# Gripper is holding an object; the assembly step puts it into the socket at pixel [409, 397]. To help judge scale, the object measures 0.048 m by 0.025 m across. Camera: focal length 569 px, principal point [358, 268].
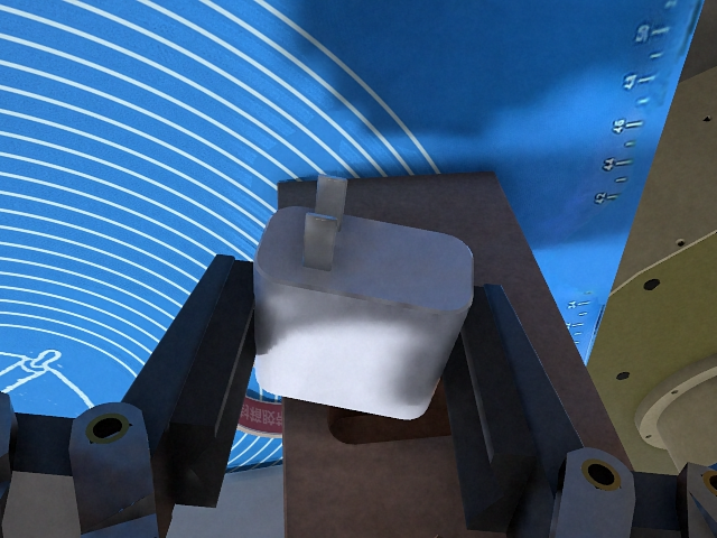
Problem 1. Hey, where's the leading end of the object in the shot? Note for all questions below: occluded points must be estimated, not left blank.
[345, 367]
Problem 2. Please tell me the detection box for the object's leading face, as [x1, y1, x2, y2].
[256, 321, 431, 419]
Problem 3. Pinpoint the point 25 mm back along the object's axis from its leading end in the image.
[356, 312]
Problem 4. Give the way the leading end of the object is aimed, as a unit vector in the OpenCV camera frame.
[-0.12, 0.68, 0.72]
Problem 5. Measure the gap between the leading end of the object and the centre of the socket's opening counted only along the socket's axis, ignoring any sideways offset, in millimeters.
11.0
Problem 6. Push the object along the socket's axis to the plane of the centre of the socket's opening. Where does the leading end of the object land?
[345, 389]
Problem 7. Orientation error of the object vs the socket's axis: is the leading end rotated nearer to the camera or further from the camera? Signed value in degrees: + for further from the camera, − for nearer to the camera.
1
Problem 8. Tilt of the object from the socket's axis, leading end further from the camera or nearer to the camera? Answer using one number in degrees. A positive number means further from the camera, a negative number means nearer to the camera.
1
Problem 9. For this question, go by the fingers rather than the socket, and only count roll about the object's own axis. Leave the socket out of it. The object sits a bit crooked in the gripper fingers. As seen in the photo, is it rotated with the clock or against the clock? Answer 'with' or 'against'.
with
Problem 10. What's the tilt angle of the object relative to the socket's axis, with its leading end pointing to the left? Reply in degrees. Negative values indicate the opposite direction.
6
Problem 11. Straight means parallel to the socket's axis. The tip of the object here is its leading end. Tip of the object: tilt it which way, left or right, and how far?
6° to the right
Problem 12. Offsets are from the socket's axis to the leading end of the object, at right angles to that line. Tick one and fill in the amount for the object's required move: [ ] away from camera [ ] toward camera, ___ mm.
Toward camera, 0.8 mm
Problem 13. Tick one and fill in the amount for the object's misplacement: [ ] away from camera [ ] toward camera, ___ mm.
Away from camera, 0.8 mm
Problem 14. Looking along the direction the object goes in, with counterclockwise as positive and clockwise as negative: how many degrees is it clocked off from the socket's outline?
-15°
